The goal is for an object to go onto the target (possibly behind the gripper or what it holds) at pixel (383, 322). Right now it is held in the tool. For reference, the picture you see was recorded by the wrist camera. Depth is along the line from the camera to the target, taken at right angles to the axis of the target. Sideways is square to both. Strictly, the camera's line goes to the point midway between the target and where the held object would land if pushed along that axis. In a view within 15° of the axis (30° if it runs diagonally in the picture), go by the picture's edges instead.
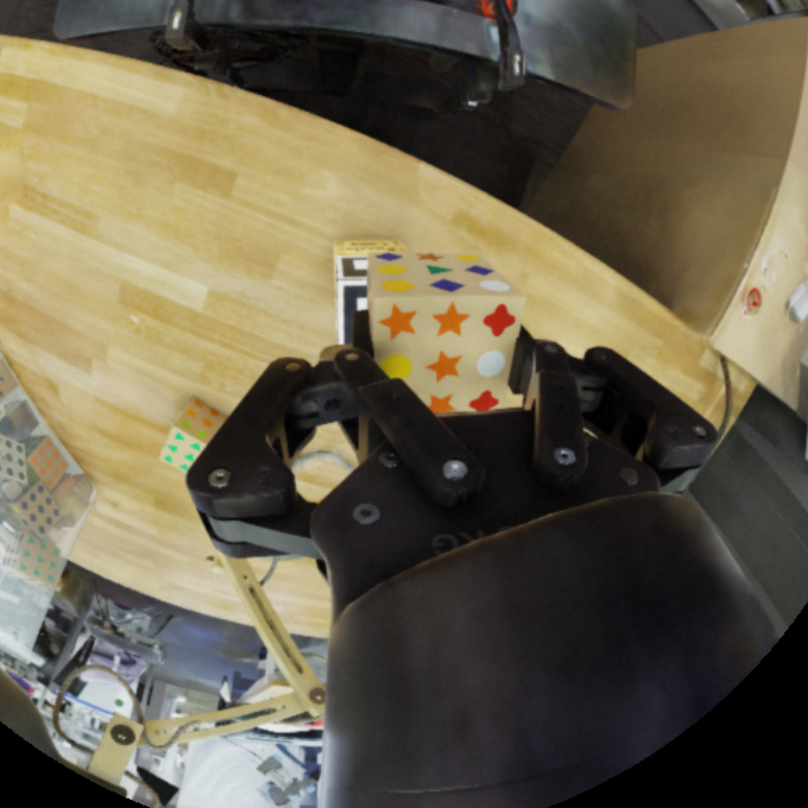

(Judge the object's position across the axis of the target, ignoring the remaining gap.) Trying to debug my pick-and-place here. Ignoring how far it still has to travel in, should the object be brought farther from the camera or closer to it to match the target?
Farther
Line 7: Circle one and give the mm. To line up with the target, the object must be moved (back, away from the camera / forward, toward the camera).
Back, away from the camera, 13.8 mm
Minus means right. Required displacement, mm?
23.2 mm
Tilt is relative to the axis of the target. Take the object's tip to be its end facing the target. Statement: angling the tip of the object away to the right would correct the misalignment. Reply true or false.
false
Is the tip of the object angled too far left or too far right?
Too far right
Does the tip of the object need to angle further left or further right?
Further left
